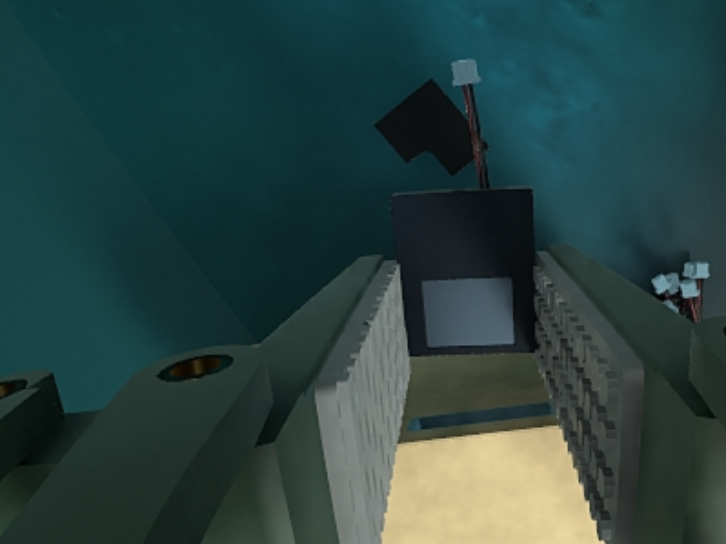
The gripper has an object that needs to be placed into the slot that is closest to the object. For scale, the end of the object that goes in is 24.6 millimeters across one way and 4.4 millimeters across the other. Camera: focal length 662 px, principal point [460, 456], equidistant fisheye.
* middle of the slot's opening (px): [482, 416]
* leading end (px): [471, 350]
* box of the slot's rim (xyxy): [414, 402, 550, 430]
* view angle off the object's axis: 69 deg
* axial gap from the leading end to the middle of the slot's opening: 12.5 mm
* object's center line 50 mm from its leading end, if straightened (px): [425, 84]
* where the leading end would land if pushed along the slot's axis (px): [481, 410]
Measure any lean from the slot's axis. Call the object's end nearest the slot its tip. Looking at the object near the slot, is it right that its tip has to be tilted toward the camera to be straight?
Yes
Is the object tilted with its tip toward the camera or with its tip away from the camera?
It's tilted 4° with its tip away from the camera.
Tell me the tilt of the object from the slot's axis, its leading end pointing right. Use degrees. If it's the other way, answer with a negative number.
-6
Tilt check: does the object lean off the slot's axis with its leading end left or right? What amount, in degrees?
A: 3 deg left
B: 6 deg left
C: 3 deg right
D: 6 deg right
B
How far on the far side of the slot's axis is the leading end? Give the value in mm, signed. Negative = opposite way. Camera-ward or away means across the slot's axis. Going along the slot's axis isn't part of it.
2.9
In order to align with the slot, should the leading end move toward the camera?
yes
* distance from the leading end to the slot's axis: 2.9 mm
